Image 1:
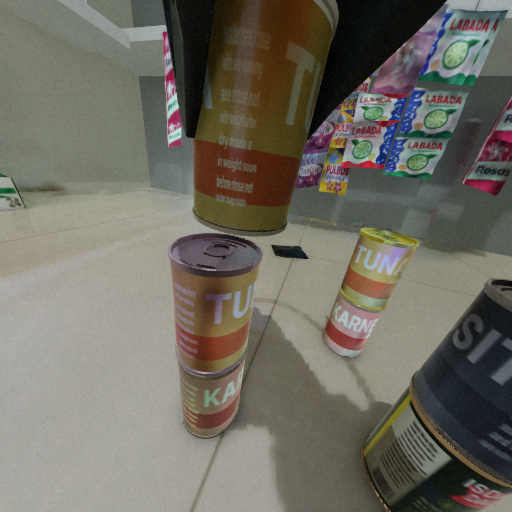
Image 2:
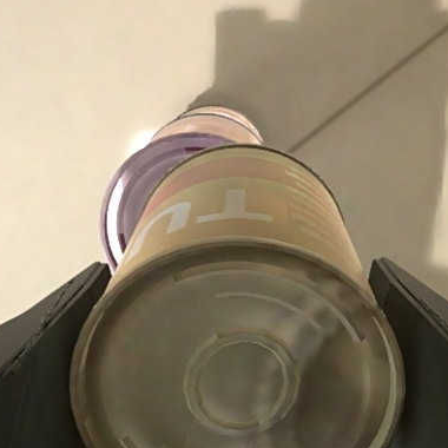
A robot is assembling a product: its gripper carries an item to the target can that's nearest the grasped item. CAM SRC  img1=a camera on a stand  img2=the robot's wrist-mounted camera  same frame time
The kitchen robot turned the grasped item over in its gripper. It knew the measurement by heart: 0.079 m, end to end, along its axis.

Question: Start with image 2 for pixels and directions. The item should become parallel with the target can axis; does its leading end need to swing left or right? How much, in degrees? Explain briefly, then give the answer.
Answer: Leading end at (241, 245)
50 mm back along its center line: (239, 329)
If it were straight, that would be at (243, 306)
The difference has a component of 3.7 px left
At about 5.23 px/mm, that's 3.7 / 5.23 = 0.7 mm
Its rear end leans asin(0.7 / 50) = 1° that way, so its leading end points right
Final answer: left, 1°

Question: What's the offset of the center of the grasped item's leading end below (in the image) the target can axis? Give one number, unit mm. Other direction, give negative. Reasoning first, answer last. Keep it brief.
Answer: Leading end at (241, 245), target can at (193, 228)
Gap along the axis ≈ 17.9 mm
Pushed straight on, it lands at (241, 230)
Its miss has a component of 2.4 px toward the bottom of the picture
Scale that way ≈ 3.51 px/mm
Offset = 2.4 / 3.51 = 0.7 mm
Final answer: +0.7

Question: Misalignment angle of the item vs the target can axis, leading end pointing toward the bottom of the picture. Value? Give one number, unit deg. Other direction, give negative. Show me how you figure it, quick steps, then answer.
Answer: Leading end at (241, 245)
50 mm back along its center line: (239, 329)
If it were straight, that would be at (243, 306)
The difference has a component of 22.8 px toward the bottom of the picture
At about 4.94 px/mm, that's 22.8 / 4.94 = 4.6 mm
Its rear end leans asin(4.6 / 50) = 5° that way, so its leading end points toward the top of the picture
Final answer: -5

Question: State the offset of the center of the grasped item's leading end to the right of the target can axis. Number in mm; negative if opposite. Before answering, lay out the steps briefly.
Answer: Leading end at (241, 245), target can at (193, 228)
Gap along the axis ≈ 17.9 mm
Pushed straight on, it lands at (241, 230)
Its miss has a component of 47.2 px right
Scale that way ≈ 3.59 px/mm
Offset = 47.2 / 3.59 = 13.1 mm
Final answer: +13.1
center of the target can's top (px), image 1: (217, 247)
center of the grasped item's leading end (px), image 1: (241, 217)
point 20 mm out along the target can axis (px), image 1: (219, 213)
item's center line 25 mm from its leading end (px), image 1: (246, 170)
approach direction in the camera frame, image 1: [-0.13, 0.90, 0.41]
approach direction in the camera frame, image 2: [-0.01, -0.20, 0.98]
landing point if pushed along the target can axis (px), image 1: (238, 245)

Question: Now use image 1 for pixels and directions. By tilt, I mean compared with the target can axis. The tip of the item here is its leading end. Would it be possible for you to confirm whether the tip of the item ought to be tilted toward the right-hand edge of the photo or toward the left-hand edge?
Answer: It ought to be tilted toward the right-hand edge.

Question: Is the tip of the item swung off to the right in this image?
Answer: No.
